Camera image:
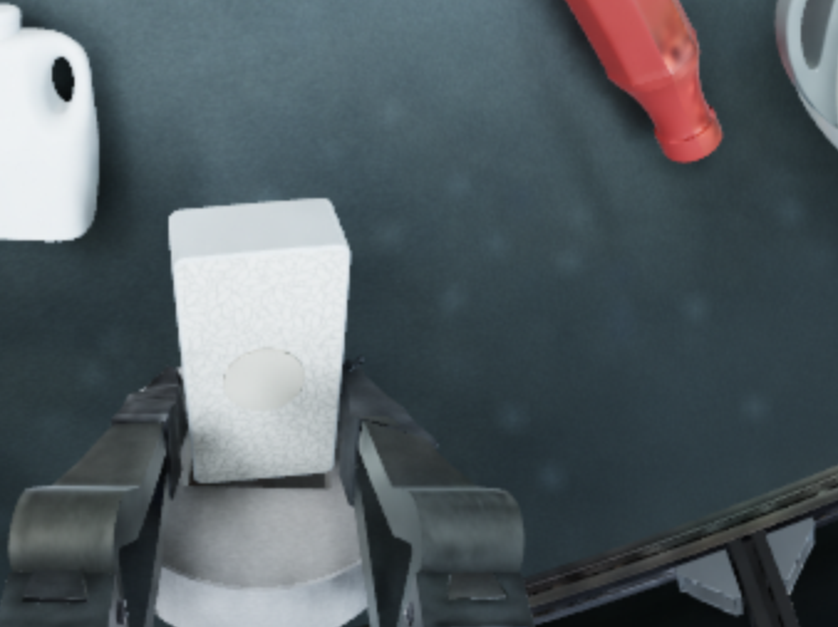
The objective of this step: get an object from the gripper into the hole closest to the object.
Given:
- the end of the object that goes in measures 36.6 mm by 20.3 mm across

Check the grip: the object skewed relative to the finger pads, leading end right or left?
Right
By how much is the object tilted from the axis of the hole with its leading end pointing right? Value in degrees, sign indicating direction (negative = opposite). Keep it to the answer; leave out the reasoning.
1
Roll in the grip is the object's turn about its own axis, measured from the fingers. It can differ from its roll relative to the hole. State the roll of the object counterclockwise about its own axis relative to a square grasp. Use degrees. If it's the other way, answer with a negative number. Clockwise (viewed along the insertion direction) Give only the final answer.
7
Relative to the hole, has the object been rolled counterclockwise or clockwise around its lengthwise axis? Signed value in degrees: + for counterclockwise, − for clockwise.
8
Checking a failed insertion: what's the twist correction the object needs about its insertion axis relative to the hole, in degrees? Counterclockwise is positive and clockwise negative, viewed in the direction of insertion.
-8°
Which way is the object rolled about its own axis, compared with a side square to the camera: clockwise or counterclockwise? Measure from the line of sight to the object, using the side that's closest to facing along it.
Counterclockwise
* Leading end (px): (259, 450)
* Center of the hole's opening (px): (257, 455)
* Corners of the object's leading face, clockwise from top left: (190, 429), (319, 418), (332, 473), (195, 485)
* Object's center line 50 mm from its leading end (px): (259, 300)
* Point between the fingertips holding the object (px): (260, 386)
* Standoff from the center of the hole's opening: 2 mm
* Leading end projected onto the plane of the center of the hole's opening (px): (259, 455)
